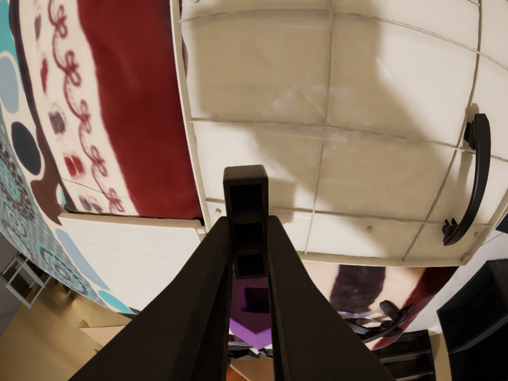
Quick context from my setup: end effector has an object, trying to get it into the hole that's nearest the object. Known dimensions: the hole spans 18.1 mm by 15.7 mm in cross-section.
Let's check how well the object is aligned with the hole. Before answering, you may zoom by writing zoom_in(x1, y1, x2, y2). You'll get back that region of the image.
zoom_in(140, 120, 390, 370)
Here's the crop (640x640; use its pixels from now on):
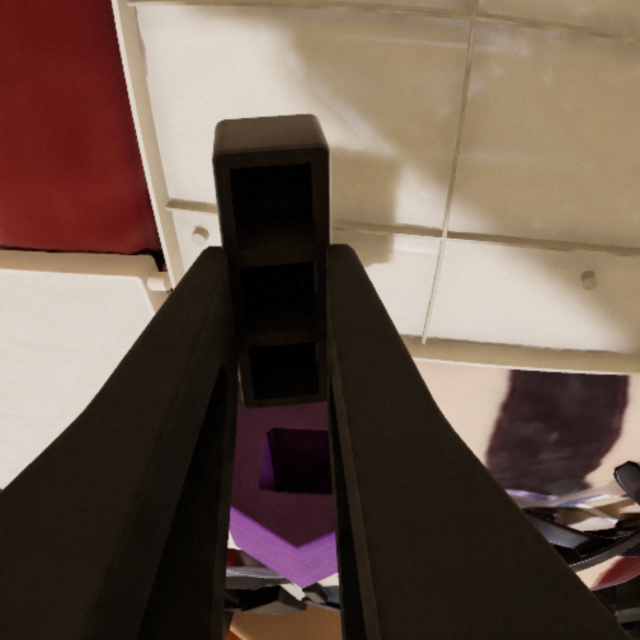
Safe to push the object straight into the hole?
Not yet. Tilt the object's tail end 8° toward the camera, pivoting on its leading end. Roll it 11° clockwise, as seen from its tail end. Move the object 2.5 mm right and 1.9 mm away from the camera. Then slide it straight in.
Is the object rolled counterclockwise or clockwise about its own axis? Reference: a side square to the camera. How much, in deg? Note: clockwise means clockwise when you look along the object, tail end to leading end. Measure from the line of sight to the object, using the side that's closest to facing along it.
2° counterclockwise
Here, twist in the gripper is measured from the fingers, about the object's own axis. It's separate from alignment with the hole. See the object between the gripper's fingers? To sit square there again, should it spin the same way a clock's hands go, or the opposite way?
It should spin the same way as a clock's hands, by 7°.
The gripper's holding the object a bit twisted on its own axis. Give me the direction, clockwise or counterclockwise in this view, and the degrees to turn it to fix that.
Clockwise, 7°
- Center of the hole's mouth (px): (305, 460)
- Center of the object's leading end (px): (284, 381)
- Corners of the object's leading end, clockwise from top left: (241, 360), (322, 353), (331, 402), (243, 410)
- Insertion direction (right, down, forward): [0.05, 0.82, 0.56]
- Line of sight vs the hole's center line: 27°
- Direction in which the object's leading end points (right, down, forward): [0.04, 0.90, 0.44]
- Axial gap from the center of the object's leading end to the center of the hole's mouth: 33.2 mm
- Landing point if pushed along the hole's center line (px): (294, 469)
